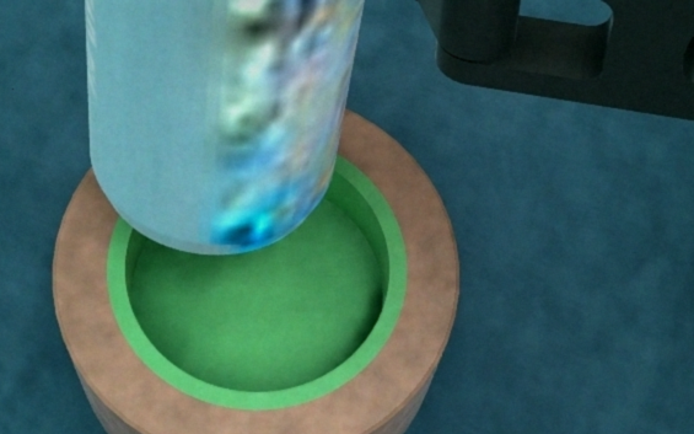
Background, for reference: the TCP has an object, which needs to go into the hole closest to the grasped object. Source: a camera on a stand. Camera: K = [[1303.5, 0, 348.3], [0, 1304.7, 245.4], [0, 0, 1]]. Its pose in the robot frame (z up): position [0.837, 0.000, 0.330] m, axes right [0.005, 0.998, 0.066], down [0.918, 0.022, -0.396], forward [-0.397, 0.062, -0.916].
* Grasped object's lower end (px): (212, 170)
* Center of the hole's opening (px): (258, 265)
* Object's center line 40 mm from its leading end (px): (221, 41)
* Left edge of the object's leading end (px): (99, 167)
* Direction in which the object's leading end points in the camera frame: [-0.13, 0.62, 0.77]
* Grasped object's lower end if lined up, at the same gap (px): (258, 250)
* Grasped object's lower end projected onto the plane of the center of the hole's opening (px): (213, 186)
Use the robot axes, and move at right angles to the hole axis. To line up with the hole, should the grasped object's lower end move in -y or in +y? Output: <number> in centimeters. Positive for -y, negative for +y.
-1.11
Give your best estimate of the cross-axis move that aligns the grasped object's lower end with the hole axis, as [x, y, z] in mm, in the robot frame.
[20.0, 11.1, 0.0]
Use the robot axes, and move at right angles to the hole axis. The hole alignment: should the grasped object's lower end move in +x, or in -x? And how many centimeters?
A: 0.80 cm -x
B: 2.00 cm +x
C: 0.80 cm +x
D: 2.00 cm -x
B
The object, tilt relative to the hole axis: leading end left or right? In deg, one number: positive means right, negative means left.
-5
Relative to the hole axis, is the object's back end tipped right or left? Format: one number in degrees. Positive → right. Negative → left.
5
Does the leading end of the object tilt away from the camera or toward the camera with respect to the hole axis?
Toward
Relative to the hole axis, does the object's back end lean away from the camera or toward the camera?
Away
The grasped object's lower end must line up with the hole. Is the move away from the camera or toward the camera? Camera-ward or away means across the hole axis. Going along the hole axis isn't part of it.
Toward
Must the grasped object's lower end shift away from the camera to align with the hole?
No
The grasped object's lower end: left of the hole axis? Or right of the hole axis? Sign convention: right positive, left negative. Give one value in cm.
-0.99
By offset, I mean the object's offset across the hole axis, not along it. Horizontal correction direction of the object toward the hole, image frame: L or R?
R
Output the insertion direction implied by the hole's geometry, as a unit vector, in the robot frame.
[0.00, 0.00, -1.00]
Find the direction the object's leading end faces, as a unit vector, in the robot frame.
[0.27, -0.07, -0.96]
